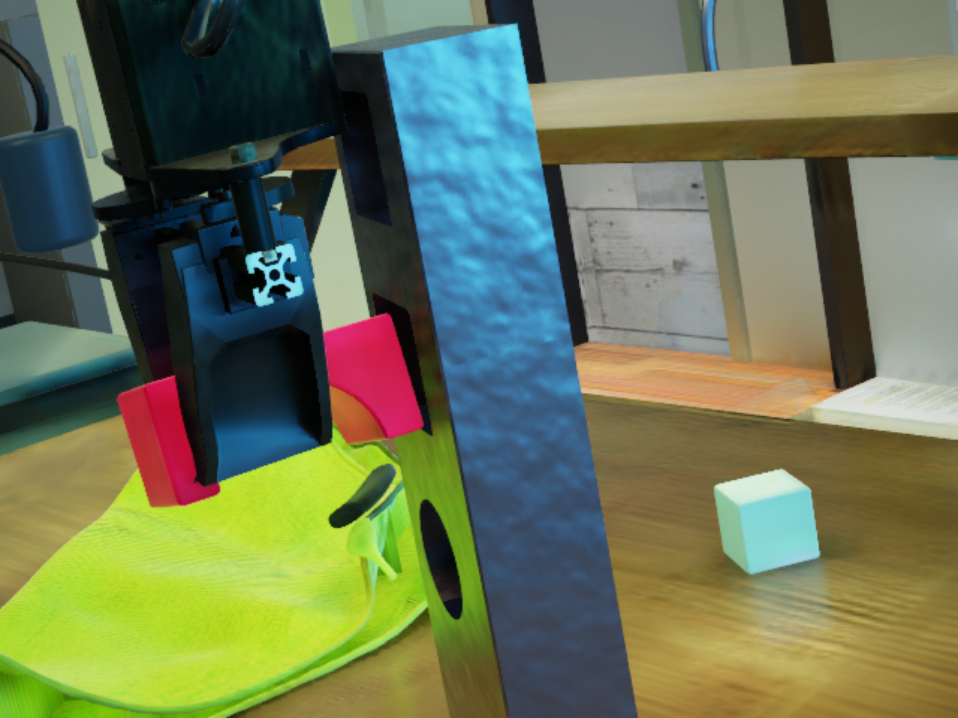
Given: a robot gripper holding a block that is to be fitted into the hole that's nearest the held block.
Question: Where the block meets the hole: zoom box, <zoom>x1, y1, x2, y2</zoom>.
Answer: <zoom>0, 60, 540, 600</zoom>
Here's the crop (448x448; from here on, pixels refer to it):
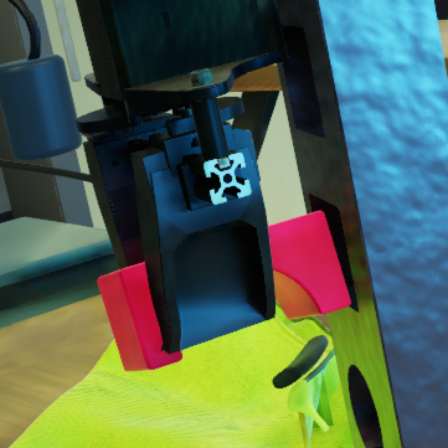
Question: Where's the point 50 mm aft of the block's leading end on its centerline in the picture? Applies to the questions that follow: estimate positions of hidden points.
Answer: (152, 313)
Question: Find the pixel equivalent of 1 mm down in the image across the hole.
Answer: 3.6
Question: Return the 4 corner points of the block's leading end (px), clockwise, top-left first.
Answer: (289, 220), (324, 209), (353, 305), (317, 310)
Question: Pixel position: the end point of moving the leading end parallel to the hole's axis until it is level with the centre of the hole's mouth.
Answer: (332, 258)
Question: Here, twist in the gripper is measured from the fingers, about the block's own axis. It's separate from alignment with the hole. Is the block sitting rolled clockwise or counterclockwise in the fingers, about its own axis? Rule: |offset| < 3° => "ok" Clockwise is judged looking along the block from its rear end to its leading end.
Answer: Counterclockwise
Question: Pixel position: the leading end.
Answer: (320, 261)
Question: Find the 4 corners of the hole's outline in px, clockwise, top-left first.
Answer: (308, 192), (339, 208), (359, 313), (327, 291)
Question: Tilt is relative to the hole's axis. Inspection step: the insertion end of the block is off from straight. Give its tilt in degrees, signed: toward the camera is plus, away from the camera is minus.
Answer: -7.4°
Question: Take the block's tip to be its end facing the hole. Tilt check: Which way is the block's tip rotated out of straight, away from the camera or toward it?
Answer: The tip is rotated 7.4° away from the camera.
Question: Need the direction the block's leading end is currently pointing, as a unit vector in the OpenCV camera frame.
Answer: [0.88, -0.27, 0.39]
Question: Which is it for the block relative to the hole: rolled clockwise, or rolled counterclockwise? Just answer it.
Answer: Counterclockwise
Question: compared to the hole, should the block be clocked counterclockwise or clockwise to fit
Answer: clockwise
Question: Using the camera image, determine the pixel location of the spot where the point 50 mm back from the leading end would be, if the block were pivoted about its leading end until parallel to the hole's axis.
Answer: (145, 305)
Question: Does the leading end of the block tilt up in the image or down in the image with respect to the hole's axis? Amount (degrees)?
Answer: Up, 2.8°
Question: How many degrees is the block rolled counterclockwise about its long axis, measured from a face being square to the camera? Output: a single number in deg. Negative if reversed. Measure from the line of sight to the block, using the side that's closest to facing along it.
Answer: -1.2
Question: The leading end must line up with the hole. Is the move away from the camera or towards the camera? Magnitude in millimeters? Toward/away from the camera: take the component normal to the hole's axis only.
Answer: Towards, 3.4 mm
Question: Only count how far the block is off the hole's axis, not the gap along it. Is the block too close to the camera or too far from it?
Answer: Too far
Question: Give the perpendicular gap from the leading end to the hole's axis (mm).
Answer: 3.9 mm
